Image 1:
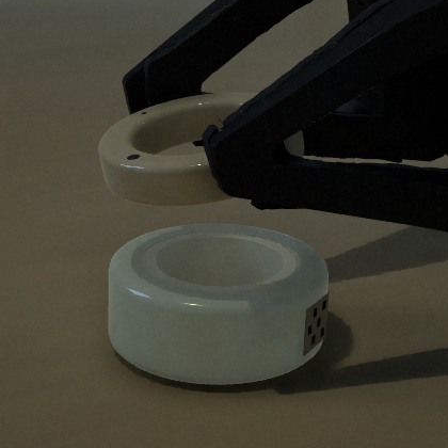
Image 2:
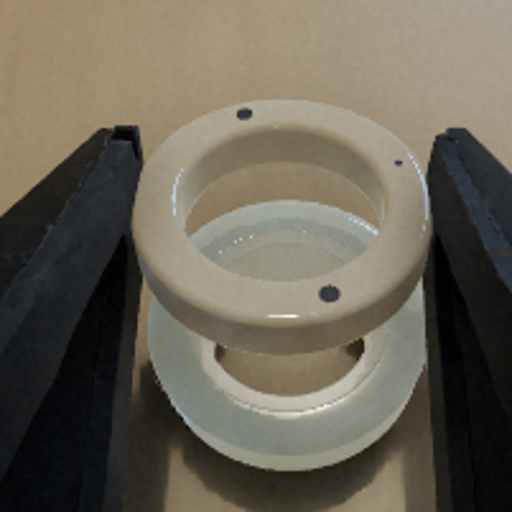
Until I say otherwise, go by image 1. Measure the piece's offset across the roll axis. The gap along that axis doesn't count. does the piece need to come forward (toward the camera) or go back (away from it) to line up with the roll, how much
back, 2 mm
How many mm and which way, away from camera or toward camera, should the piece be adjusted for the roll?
2 mm away from the camera.
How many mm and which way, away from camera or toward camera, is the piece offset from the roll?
2 mm toward the camera.
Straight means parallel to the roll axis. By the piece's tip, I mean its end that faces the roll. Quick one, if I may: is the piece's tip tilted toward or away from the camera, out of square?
Away
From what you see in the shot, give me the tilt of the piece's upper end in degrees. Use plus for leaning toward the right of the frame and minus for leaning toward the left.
-11°
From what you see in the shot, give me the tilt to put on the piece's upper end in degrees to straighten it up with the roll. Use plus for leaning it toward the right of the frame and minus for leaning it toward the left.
11°
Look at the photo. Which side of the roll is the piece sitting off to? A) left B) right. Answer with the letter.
A
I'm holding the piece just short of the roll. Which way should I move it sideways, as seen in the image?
Right.
